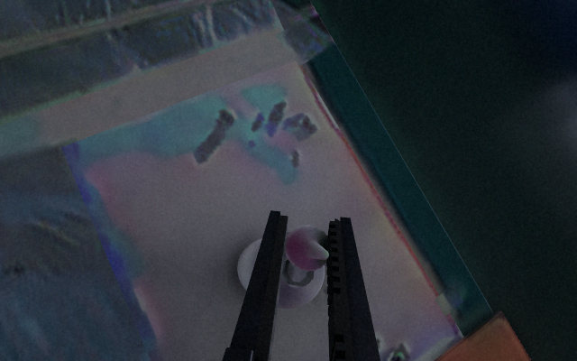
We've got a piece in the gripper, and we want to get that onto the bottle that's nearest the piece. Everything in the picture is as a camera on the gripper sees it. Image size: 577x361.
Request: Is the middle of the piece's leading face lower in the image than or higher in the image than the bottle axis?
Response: higher

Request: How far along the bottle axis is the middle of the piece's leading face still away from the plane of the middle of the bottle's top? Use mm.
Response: Hard to tell when looking along the axis: about 0 to 11 mm. A side view would settle it.

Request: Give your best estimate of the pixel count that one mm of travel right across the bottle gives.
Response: 2.5

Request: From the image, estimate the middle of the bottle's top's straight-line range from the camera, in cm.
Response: 13.1 cm

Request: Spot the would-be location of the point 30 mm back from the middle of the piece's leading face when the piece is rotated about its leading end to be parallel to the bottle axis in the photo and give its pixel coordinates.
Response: (327, 239)

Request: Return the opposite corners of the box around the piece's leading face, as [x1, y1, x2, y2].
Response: [284, 224, 325, 268]

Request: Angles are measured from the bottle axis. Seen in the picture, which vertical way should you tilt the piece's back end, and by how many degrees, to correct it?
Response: Up, 7.7°

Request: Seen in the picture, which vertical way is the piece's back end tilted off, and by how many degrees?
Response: Down, 7.7°

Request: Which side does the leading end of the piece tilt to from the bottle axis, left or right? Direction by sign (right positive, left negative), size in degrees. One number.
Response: 4.6

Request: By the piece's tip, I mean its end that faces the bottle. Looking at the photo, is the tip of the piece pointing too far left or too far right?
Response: It's pointing too far right.

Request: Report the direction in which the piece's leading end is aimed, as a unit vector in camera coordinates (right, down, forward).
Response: [-0.10, 0.14, 0.99]

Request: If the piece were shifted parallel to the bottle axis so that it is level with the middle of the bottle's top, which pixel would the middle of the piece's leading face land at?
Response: (303, 246)

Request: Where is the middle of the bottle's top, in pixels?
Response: (299, 269)

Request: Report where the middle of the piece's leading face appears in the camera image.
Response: (304, 246)
